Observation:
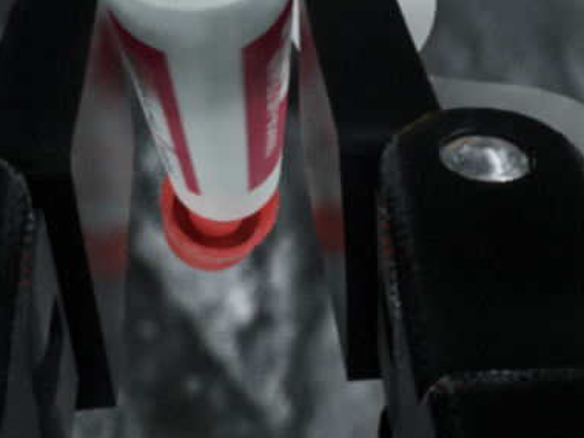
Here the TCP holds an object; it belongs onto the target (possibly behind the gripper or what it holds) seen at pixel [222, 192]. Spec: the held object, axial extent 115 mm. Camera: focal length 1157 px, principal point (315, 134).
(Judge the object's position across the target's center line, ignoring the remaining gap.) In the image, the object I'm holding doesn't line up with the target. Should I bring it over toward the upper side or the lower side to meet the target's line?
lower
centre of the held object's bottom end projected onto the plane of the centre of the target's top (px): (224, 170)
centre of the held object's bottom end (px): (225, 167)
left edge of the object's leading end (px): (169, 167)

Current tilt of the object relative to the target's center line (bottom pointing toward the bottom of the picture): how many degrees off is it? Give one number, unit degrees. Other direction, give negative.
-1
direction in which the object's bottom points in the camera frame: [-0.05, 0.24, 0.97]
